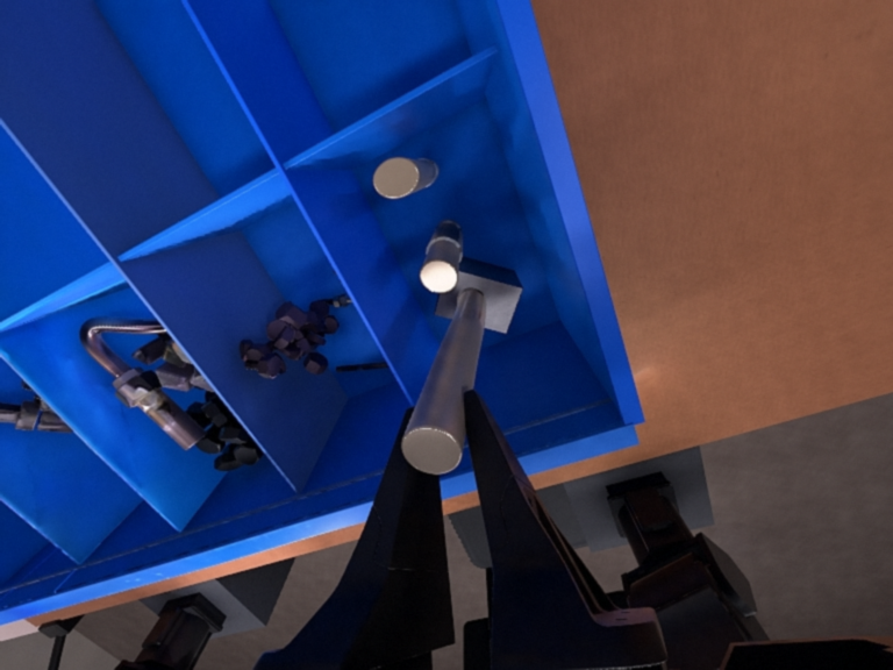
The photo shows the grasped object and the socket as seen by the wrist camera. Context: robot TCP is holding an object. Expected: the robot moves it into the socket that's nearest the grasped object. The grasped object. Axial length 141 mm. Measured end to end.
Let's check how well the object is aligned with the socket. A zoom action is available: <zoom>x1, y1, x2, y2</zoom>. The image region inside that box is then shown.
<zoom>420, 230, 540, 350</zoom>
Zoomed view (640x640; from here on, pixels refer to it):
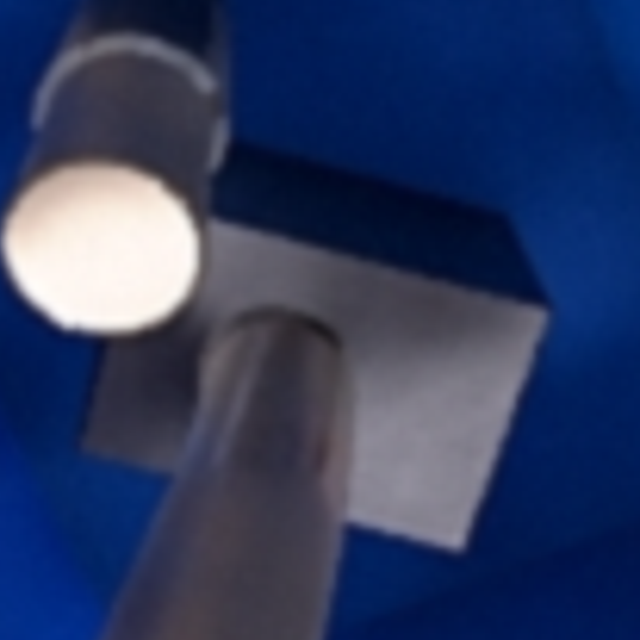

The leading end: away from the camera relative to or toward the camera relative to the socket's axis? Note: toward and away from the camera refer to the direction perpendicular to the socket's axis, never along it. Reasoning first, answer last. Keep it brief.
Leading end at x=282, y=387, socket at x=274, y=378
Gap along the axis ≈ 15.8 mm
Pushed straight in, it lands at x=279, y=346
Its miss has a component of 31.1 px toward the camera
Scale that way ≈ 7.31 px/mm
Offset = 31.1 / 7.31 = 4.3 mm
=> toward

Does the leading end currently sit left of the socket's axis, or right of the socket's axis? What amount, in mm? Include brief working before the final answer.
Leading end at x=282, y=387, socket at x=274, y=378
Gap along the axis ≈ 15.8 mm
Pushed straight in, it lands at x=279, y=346
Its miss has a component of 7.0 px right
Scale that way ≈ 7.71 px/mm
Offset = 7.0 / 7.71 = 0.9 mm
=> right, 0.9 mm

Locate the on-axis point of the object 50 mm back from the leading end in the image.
x=237, y=547

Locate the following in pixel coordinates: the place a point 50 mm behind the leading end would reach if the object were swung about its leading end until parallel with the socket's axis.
x=295, y=558
